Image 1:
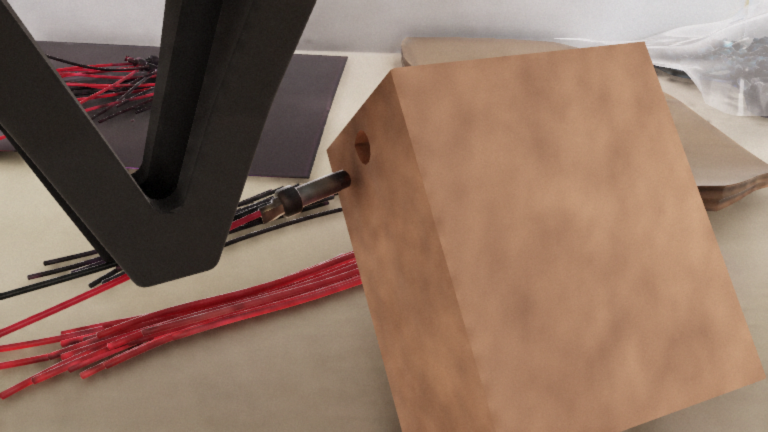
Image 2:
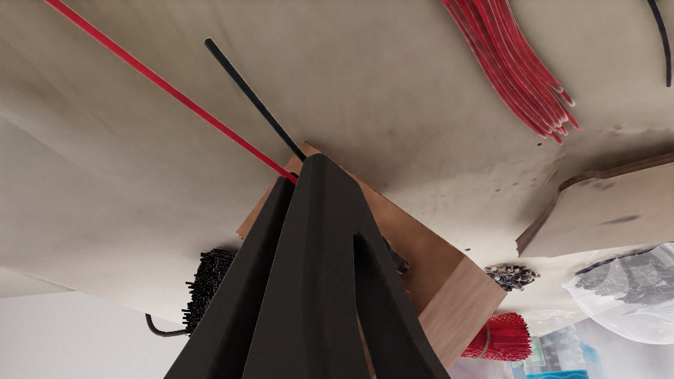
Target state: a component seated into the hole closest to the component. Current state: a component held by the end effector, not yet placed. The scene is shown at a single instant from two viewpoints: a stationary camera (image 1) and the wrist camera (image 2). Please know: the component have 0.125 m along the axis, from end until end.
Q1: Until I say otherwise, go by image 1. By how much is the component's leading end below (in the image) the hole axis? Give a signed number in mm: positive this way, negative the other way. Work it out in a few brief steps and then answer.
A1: Leading end at (348, 177), hole at (362, 146)
Gap along the axis ≈ 1.5 mm
Pushed straight in, it lands at (355, 176)
Its miss has a component of 27.7 px down in the image
Scale that way ≈ 5.22 px/mm
Offset = 27.7 / 5.22 = 5.3 mm
Final answer: 5.3
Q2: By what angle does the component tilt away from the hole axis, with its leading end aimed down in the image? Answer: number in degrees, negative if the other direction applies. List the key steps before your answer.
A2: Leading end at (348, 177)
50 mm back along its center line: (94, 281)
If it were straight, that would be at (76, 222)
The difference has a component of 61.3 px down in the image
At about 5.88 px/mm, that's 61.3 / 5.88 = 10.4 mm
Its tail end leans asin(10.4 / 50) = 12° that way, so its leading end points up in the image
Final answer: -12
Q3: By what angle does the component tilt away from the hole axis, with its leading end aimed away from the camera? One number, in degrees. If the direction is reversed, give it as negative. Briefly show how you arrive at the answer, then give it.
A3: If it were straight, the component would be seen about 68° from end-on
It's seen about 69° from end-on
Its tail end leans 69 - 68 = 1° away from the camera, so its leading end points towards the camera
Final answer: -1
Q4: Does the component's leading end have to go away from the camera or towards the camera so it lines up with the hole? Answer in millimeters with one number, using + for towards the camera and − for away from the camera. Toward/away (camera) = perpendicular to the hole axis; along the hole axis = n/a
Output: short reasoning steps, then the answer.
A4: Image 1: leading end at (348, 177), hole at (362, 146)
Image 2: leading end at (404, 268), hole at (399, 300)
Let g be the gap along the axis, d the offset away from image 1's camera, and s the offset downward in image 1
s ≈ 5.3 mm
In image 1 it looks 3.6 mm out along the axis: 0.92 g + 0.39 d - 0.01 s = 3.6
In image 2 it looks -7.8 mm across the axis (down is positive): -0.82 d - 0.58 s = -7.8
Solving: g = 1.5 mm, d = 5.8 mm
Final answer: 5.8
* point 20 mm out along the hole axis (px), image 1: (259, 162)
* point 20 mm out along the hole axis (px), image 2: (363, 285)
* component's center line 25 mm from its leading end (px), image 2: (349, 224)
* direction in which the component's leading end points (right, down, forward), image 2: [0.57, 0.50, 0.65]
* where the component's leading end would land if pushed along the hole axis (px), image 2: (406, 269)
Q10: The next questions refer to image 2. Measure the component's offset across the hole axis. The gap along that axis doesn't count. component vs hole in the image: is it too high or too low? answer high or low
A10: high
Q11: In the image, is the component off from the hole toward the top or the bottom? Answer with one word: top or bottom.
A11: top
